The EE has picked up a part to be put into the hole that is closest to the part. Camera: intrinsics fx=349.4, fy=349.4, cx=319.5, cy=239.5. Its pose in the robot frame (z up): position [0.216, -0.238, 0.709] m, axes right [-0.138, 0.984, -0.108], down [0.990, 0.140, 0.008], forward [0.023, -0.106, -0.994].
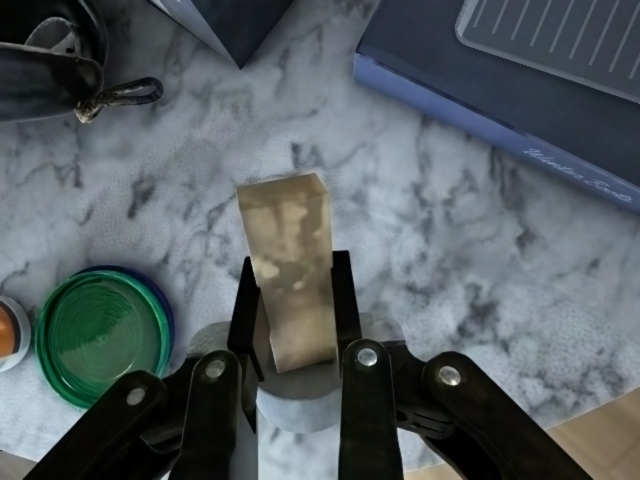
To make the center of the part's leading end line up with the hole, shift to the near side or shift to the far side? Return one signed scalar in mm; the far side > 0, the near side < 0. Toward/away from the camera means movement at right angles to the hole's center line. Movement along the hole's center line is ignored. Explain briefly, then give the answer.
Leading end at [304, 350], hole at [302, 348]
Gap along the axis ≈ 1.8 mm
Pushed straight in, it lands at [305, 353]
Its miss has a component of 5.3 px to the near side
Scale that way ≈ 1.83 px/mm
Offset = 5.3 / 1.83 = 2.9 mm
Answer: 2.9
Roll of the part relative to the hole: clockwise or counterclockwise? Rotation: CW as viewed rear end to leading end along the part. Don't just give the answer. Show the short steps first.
Across its leading end, its midline runs from [274, 359] to [333, 342]
Matched to the hole, that would run from [274, 350] to [335, 351]
So it's rolled about 19° counterclockwise
Answer: Counterclockwise
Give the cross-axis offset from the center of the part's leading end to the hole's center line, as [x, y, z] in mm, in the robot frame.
[-1.1, -1.5, -2.3]
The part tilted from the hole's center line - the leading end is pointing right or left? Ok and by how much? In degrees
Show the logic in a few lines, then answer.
Leading end at [304, 350]
50 mm back along its center line: [290, 257]
If it were straight, that would be at [287, 249]
The difference has a component of 1.4 px right
At about 2.97 px/mm, that's 1.4 / 2.97 = 0.5 mm
Its rear end leans asin(0.5 / 50) = 1° that way, so its leading end points left
Answer: 1 deg left
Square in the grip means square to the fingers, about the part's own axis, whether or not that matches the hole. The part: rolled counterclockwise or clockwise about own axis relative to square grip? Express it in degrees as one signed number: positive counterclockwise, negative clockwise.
14
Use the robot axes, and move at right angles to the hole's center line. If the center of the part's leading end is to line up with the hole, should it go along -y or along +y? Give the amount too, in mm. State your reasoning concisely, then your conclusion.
Move right ≈ -0.6 mm, along [-0.30, 0.93, -0.20]
Move to the far side ≈ 2.9 mm, along [-0.44, -0.33, -0.84]
y: -0.6 × 0.93 + 2.9 × -0.33 = -1.5 mm
Answer: 1.5 mm -y
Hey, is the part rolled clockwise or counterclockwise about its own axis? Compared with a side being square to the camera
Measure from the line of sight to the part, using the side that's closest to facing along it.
Counterclockwise
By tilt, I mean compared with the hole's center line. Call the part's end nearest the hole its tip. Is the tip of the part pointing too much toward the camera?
No
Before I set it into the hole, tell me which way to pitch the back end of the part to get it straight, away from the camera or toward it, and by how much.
Away from the camera by 5°
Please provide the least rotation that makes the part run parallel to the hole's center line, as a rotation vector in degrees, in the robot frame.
[2, -5, 2]
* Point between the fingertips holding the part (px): [299, 271]
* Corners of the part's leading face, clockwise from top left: [272, 345], [328, 329], [339, 357], [278, 374]
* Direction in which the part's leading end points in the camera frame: [0.07, 0.81, 0.59]
